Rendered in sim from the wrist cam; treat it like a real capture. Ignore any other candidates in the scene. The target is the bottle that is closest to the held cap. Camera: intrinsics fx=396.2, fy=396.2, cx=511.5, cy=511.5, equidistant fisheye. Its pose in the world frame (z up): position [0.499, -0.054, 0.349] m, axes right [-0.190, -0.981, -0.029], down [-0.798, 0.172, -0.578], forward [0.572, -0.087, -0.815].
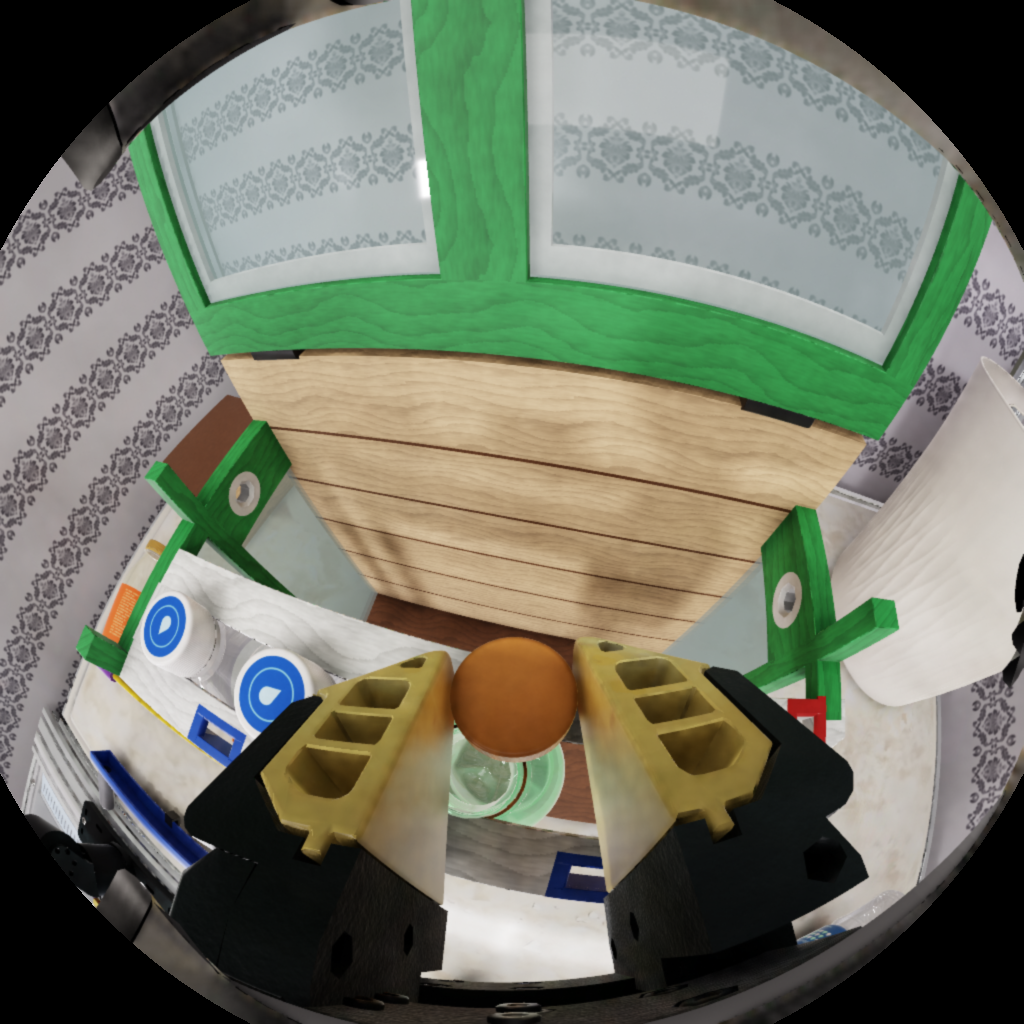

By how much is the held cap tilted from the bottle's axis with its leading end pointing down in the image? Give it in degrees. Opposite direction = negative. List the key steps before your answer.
Leading end at (514, 705)
10 mm back along its center line: (513, 696)
If it were straight, that would be at (513, 699)
The difference has a component of 3.4 px up in the image
At about 4.15 px/mm, that's 3.4 / 4.15 = 0.8 mm
Its back end leans asin(0.8 / 10) = 5° that way, so its leading end points down in the image
=> +5
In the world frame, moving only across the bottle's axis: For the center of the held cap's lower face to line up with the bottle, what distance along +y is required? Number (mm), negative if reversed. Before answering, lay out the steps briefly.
Move right ≈ -12.0 mm, along [-0.19, -0.98, 0.00]
Move down in the image ≈ 18.1 mm, along [-0.98, 0.19, 0.00]
y: -12.0 × -0.98 + 18.1 × 0.19 = 15.2 mm
=> +15.2
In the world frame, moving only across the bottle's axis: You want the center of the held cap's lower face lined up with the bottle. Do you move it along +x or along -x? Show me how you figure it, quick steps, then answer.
Move right ≈ -12.0 mm, along [-0.19, -0.98, 0.00]
Move down in the image ≈ 18.1 mm, along [-0.98, 0.19, 0.00]
x: -12.0 × -0.19 + 18.1 × -0.98 = -15.5 mm
=> -x
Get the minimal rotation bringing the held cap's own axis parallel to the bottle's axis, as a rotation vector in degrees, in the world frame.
[-1, -5, 0]
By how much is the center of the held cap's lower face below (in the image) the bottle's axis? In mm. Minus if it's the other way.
-18.1
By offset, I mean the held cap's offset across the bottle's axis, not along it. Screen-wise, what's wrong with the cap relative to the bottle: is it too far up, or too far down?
It's too far up on the screen.
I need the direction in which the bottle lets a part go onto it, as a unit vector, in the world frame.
[0.00, 0.00, -1.00]
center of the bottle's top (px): (467, 772)
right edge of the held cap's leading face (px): (574, 703)
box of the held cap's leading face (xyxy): [455, 651, 573, 762]
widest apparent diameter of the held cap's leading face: 118 px
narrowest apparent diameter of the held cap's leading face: 111 px
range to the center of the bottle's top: 10.7 cm
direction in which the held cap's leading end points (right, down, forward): [0.03, 0.64, 0.77]
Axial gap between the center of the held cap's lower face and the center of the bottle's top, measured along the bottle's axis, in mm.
Hard to tell when looking along the axis: about 0 to 8 mm. A side view would settle it.
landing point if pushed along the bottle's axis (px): (514, 706)
